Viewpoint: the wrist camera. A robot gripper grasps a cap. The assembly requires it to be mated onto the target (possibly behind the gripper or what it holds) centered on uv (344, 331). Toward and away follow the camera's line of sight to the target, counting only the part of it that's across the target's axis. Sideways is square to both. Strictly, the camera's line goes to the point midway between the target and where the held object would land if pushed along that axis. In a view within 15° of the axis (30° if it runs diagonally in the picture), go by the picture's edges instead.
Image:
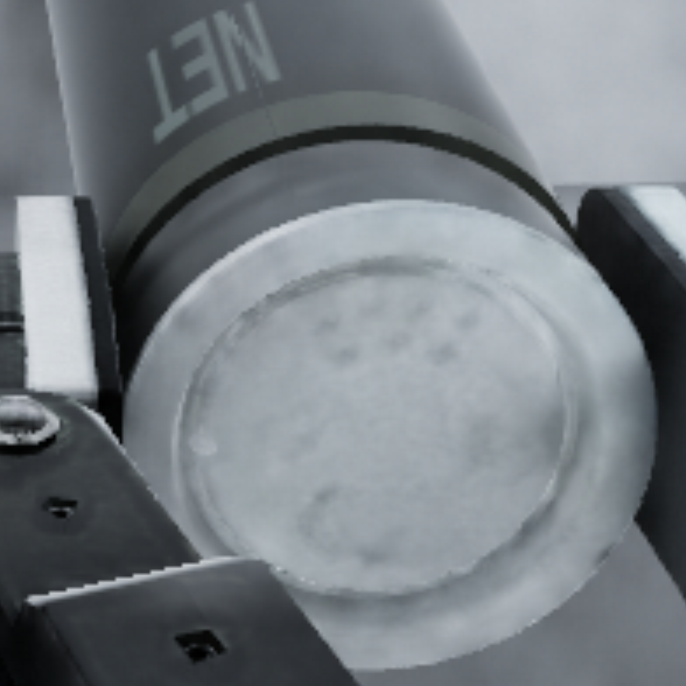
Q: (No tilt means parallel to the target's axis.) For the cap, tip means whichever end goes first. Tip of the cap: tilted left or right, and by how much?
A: Left by 3°
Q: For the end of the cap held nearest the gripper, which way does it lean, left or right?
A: right
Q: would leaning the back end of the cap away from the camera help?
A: yes
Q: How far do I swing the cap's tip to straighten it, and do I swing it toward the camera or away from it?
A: 9°, toward the camera
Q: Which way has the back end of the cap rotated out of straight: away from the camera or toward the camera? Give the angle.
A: Toward the camera, 9°
